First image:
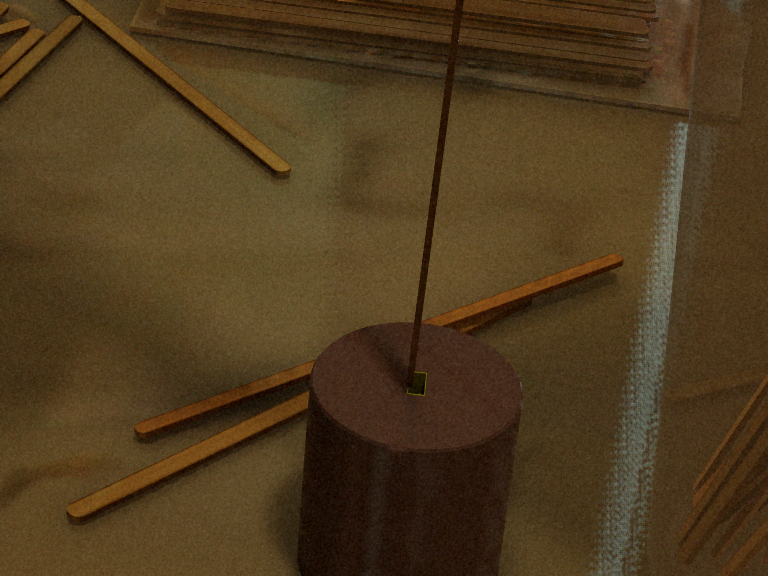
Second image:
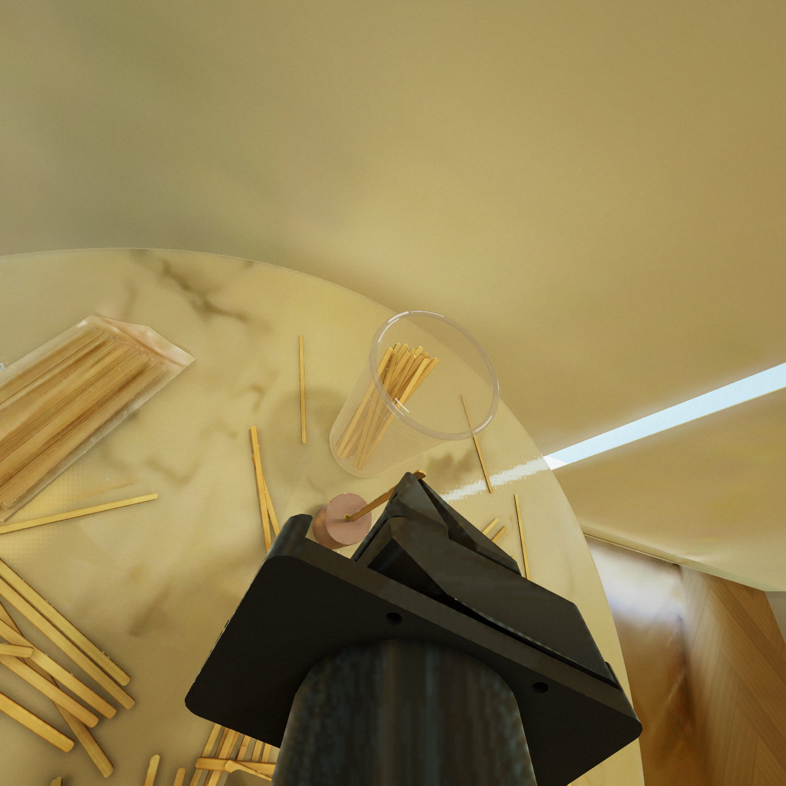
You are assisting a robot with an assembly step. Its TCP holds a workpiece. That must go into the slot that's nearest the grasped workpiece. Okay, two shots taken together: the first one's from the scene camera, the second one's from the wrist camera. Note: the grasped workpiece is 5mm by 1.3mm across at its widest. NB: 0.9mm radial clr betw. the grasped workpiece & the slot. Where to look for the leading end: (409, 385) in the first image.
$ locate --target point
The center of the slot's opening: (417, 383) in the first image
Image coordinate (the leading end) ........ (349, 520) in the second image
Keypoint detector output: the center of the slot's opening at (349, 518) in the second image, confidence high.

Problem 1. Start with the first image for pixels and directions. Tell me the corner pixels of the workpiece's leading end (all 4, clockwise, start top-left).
(406, 378), (413, 378), (411, 392), (405, 391)
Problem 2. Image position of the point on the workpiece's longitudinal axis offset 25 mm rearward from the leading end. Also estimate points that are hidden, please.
(423, 274)
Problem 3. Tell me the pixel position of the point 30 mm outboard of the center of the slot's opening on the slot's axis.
(431, 252)
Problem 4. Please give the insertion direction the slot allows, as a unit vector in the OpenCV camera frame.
[-0.08, 0.82, 0.56]
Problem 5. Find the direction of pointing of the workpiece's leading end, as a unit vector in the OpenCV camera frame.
[-0.10, 0.84, 0.53]
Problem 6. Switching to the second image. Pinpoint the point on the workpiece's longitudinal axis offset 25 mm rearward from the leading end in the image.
(359, 514)
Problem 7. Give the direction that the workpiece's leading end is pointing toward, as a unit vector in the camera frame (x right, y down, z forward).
[-0.38, 0.49, 0.79]
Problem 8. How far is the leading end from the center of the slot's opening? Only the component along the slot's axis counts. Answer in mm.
0.3 mm
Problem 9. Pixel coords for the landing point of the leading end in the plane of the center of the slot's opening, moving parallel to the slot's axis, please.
(349, 520)
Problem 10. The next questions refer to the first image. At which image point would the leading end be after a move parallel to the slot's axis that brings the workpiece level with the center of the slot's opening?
(409, 386)
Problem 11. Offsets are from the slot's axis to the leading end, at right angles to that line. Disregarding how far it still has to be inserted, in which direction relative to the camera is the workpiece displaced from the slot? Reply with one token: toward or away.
toward
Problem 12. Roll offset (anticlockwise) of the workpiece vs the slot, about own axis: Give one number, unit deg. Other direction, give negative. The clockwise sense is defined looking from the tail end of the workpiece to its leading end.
-1
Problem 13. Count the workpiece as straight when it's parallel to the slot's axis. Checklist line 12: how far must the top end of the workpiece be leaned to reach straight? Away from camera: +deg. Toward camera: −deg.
-2°
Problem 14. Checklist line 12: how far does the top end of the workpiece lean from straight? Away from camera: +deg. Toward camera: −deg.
2°
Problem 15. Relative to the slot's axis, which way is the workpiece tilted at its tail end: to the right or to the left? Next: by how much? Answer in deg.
Right, 1°
